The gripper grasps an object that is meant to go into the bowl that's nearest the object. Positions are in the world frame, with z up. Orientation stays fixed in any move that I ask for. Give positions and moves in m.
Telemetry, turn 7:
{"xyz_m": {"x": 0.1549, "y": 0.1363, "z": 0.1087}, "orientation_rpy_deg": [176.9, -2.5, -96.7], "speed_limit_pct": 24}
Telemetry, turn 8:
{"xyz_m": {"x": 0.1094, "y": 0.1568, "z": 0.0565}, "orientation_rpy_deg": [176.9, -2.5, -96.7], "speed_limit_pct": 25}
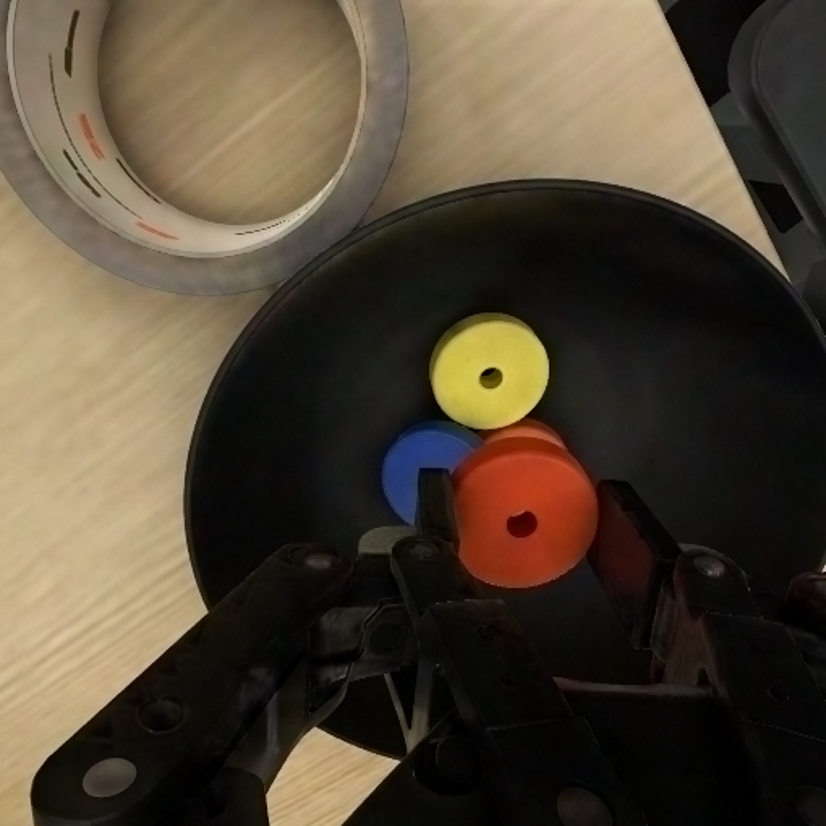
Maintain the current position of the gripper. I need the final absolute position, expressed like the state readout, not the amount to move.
{"x": 0.1094, "y": 0.1568, "z": 0.0565}
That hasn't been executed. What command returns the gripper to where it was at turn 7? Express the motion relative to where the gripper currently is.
{"x": 0.0455, "y": -0.0205, "z": 0.0522}
